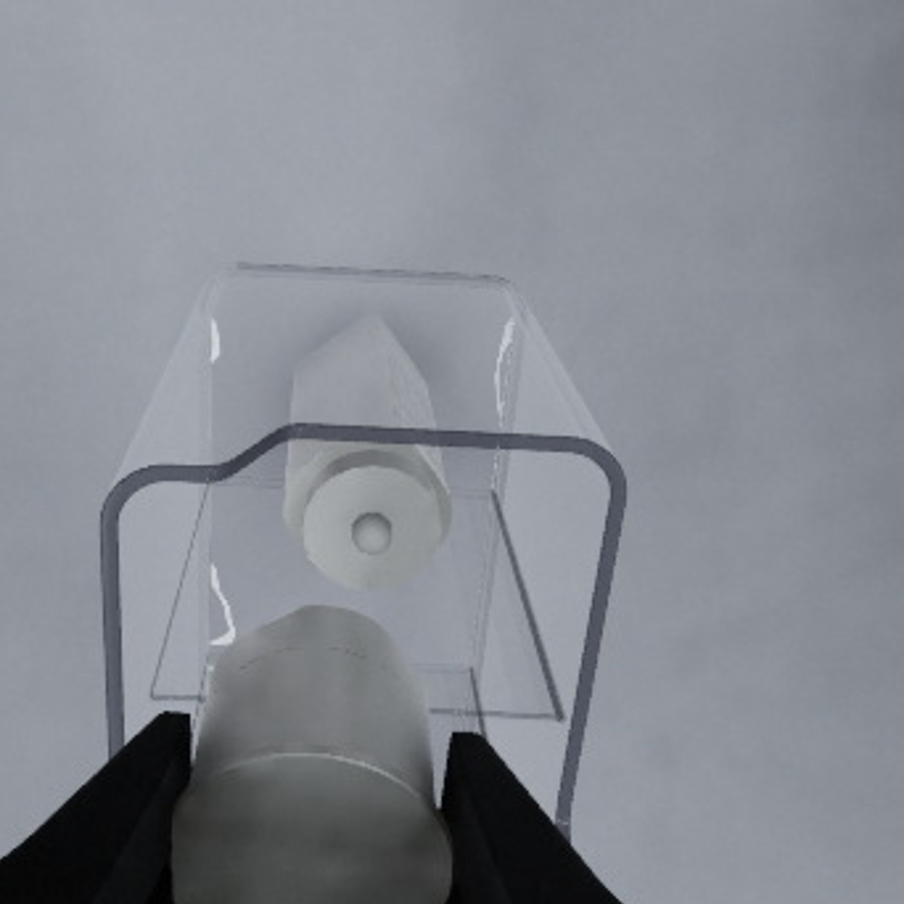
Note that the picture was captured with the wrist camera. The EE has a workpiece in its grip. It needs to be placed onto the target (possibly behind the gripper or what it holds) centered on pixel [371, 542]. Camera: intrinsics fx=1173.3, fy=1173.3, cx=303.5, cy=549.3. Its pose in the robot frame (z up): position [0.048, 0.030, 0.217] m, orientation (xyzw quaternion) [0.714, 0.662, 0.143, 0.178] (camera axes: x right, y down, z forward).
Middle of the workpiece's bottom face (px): (318, 698)
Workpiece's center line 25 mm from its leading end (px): (307, 861)
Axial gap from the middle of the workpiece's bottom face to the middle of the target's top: 34.2 mm
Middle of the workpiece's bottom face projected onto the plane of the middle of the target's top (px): (323, 558)
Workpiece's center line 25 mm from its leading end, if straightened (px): (312, 850)
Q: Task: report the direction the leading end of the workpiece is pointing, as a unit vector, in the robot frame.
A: [-0.05, 0.02, -1.00]
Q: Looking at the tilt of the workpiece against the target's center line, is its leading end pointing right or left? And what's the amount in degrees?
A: Right, 1°
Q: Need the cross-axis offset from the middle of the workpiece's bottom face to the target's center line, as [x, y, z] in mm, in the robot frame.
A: [-2.0, 6.8, 0.0]
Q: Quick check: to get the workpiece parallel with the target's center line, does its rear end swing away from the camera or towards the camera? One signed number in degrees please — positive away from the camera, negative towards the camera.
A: -3
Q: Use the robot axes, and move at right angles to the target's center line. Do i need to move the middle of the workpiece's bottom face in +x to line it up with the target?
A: No
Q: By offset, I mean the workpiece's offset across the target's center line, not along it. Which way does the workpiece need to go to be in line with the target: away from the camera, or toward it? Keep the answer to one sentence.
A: It needs to go toward the camera.
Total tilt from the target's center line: 3°
